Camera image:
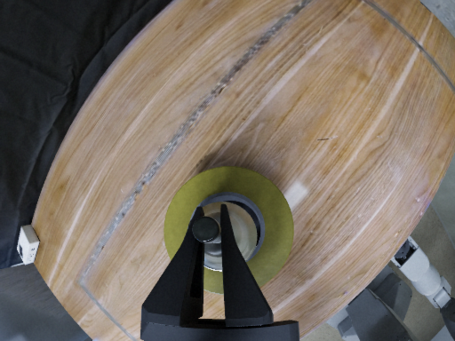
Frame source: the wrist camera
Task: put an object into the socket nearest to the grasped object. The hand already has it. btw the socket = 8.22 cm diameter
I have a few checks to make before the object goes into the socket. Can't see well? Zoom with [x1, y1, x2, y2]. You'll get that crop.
[170, 160, 320, 310]
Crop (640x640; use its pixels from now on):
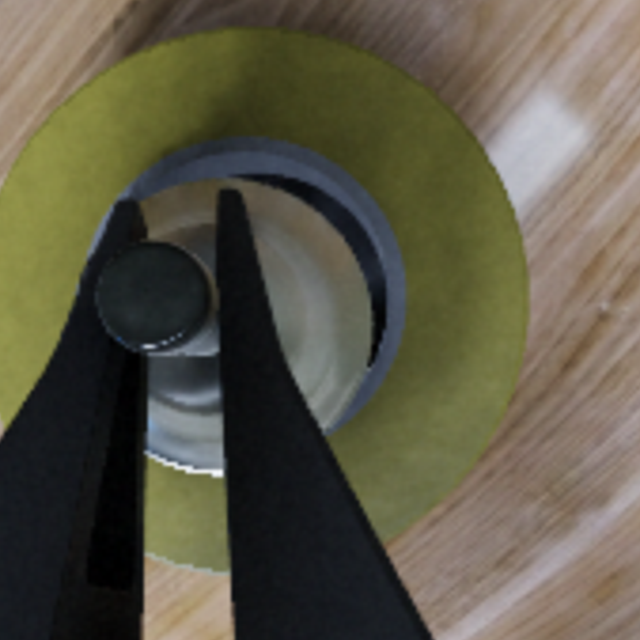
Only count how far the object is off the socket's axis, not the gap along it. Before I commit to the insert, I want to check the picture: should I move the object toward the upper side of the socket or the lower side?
Move it toward the upper side in the picture.
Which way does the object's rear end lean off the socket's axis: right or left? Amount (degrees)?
right, 5 deg
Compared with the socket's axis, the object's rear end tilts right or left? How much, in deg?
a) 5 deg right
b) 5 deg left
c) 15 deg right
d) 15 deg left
a
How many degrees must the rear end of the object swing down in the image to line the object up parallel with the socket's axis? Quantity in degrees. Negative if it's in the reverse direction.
0
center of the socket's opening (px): [239, 296]
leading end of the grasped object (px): [220, 325]
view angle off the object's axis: 4 deg
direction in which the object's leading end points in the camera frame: [0.04, 0.34, 0.94]
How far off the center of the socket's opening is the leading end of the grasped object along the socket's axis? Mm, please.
Can't tell exactly from nearly end-on: roughly 0 to 19 mm. A look from the side would settle it.
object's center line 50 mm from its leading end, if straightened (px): [180, 318]
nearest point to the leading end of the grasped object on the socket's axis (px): [232, 293]
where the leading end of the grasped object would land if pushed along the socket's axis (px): [228, 327]
